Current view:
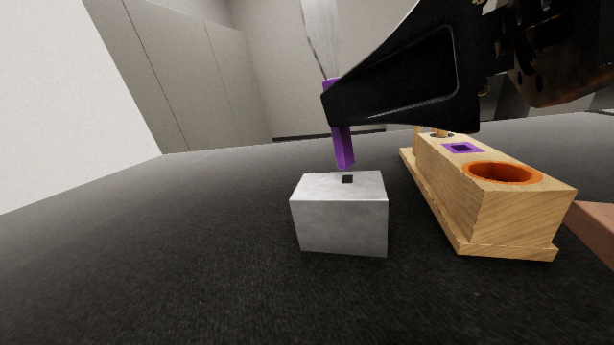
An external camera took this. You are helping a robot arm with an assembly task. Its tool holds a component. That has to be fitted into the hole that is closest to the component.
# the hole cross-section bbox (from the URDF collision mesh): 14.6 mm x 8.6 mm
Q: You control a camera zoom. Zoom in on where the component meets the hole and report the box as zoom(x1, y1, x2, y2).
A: zoom(300, 120, 400, 220)
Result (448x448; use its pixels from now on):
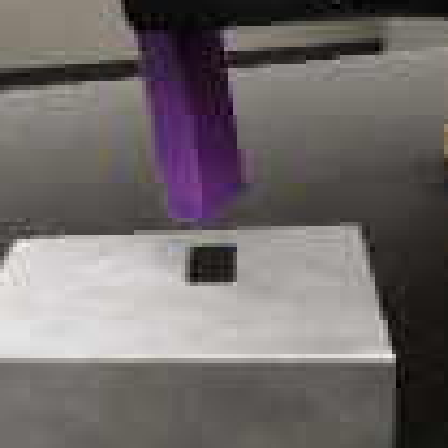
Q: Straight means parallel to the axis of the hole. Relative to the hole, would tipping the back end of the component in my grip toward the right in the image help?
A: Yes
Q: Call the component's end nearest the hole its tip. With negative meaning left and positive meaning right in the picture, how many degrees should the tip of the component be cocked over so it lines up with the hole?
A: -4°
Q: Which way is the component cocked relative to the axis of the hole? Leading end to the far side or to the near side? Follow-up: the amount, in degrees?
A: 2° to the near side
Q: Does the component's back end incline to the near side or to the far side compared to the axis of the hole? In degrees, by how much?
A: 2° to the far side
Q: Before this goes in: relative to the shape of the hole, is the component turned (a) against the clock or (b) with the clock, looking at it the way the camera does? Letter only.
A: b
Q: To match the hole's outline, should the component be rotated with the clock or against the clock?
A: against
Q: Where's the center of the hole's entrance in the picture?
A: (210, 263)
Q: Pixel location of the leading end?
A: (208, 208)
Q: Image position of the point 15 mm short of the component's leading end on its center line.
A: (194, 125)
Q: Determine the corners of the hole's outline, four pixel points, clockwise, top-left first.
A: (188, 246), (236, 244), (235, 283), (183, 284)
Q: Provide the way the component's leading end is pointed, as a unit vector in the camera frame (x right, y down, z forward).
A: [0.23, 0.90, 0.36]
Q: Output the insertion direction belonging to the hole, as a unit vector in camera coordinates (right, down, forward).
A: [0.16, 0.90, 0.41]
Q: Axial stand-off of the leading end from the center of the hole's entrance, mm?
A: 10.8 mm
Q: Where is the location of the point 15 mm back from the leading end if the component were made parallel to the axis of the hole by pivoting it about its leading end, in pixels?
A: (201, 125)
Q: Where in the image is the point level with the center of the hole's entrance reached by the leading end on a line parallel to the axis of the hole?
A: (212, 263)
